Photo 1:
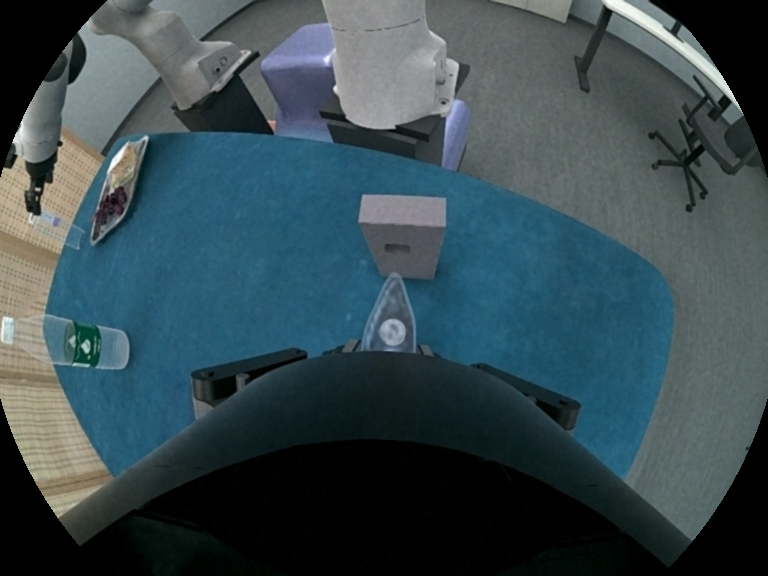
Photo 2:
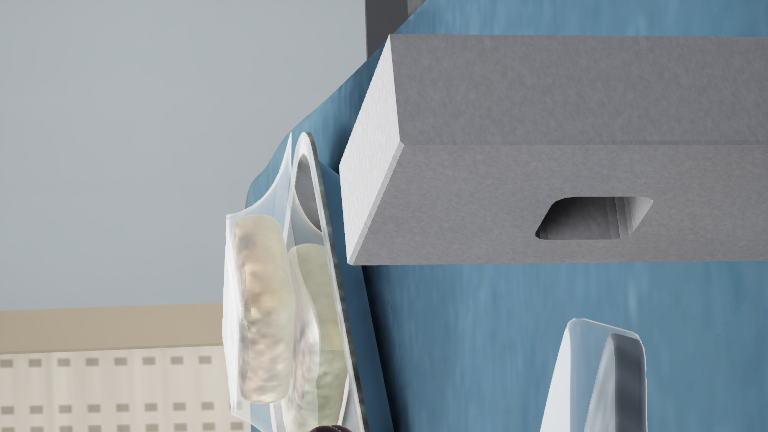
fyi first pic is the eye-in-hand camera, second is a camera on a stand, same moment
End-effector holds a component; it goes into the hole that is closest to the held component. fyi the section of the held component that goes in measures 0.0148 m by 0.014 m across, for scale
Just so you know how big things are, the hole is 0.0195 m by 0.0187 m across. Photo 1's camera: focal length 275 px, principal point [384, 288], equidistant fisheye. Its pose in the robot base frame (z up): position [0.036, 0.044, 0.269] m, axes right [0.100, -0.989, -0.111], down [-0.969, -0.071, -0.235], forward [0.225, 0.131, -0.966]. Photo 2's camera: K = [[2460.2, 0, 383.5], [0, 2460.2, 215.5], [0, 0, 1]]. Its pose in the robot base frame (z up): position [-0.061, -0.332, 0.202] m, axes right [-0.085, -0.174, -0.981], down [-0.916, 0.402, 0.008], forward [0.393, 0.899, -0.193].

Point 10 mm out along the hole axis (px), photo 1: [395, 261]

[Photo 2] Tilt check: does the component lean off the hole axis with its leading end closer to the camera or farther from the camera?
Farther

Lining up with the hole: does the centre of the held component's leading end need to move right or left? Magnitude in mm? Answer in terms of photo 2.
0.3 mm right
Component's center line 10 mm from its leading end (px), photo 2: [598, 374]
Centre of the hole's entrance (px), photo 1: [397, 249]

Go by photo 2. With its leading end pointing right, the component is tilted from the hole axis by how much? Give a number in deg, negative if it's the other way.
+13

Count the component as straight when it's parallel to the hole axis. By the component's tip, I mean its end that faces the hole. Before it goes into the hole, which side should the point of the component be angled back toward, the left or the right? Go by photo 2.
It should be angled back toward the left.
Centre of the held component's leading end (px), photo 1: [394, 275]
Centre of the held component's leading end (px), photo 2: [605, 323]
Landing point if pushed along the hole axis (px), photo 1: [397, 248]
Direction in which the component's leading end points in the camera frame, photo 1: [0.09, -0.88, 0.47]
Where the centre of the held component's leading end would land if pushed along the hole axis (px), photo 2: [591, 218]
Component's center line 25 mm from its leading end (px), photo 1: [391, 306]
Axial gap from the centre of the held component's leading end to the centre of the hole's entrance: 20.4 mm
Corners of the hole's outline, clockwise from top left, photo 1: [382, 243], [409, 245], [410, 254], [385, 252]
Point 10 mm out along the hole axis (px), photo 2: [599, 269]
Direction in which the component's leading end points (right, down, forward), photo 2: [0.16, -0.87, 0.46]

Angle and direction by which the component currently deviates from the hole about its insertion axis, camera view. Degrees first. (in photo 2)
6° clockwise

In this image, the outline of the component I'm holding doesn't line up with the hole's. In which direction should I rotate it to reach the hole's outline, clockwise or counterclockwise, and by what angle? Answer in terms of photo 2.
Counterclockwise, 6°.
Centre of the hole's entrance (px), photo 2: [593, 218]
